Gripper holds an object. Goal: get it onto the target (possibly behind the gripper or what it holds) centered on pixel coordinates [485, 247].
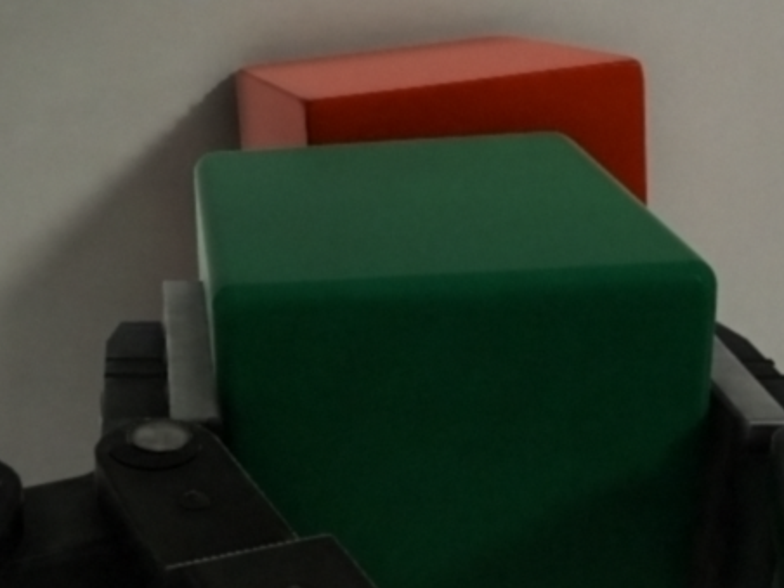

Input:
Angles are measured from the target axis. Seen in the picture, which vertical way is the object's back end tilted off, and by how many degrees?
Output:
Down, 7°
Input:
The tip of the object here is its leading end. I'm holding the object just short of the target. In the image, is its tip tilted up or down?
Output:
Up
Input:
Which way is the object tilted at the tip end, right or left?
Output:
Right
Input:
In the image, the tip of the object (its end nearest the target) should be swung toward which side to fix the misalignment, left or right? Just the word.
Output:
left
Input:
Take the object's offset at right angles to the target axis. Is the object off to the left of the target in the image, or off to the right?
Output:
It's off to the left.
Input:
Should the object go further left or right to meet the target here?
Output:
right
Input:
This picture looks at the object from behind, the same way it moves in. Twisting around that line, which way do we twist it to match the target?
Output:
Counterclockwise.
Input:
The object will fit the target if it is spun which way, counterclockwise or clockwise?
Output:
counterclockwise
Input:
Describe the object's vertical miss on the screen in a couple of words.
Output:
Too far down
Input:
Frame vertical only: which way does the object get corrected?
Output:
Toward the top
